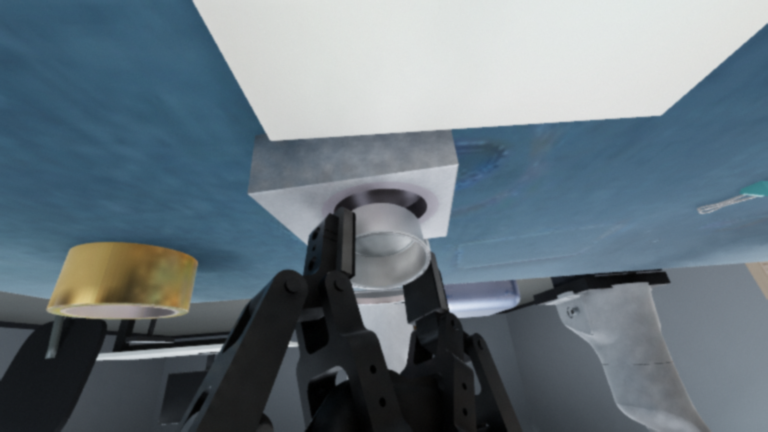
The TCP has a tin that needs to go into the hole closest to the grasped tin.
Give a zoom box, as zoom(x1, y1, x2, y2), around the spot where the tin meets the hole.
zoom(300, 130, 480, 310)
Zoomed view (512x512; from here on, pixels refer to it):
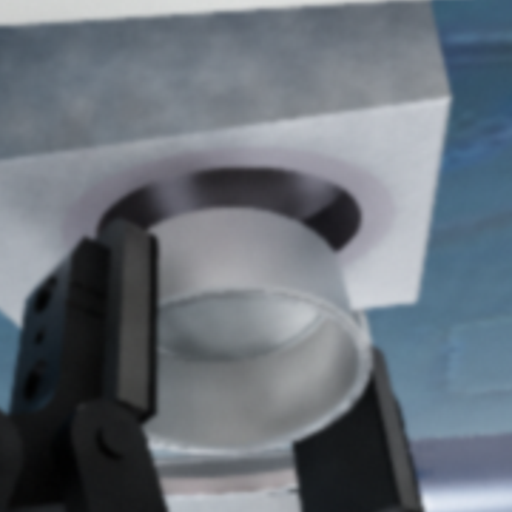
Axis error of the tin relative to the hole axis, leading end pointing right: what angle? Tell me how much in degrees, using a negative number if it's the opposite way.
-1
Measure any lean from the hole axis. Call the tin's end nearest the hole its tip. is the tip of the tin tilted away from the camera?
yes
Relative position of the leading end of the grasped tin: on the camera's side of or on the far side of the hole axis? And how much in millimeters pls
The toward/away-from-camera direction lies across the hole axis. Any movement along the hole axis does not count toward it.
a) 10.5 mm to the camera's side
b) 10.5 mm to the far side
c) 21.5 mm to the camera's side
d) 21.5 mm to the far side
b
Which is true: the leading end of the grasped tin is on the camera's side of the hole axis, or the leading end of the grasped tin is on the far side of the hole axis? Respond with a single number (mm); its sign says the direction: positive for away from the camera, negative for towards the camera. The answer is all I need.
10.5
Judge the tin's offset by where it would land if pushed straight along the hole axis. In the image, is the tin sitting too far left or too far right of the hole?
Left
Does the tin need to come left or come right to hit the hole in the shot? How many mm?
Right, 2.1 mm
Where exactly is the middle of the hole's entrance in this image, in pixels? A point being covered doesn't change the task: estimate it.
(229, 233)
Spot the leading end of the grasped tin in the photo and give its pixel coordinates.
(223, 290)
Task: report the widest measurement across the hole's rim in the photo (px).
266 px
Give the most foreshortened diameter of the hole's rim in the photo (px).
115 px
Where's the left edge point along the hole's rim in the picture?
(97, 243)
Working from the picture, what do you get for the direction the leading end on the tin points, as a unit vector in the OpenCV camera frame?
[-0.08, -0.72, 0.69]
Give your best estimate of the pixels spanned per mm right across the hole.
5.3
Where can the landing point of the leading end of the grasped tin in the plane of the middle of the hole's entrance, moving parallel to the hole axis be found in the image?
(220, 257)
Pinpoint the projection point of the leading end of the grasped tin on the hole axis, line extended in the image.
(232, 268)
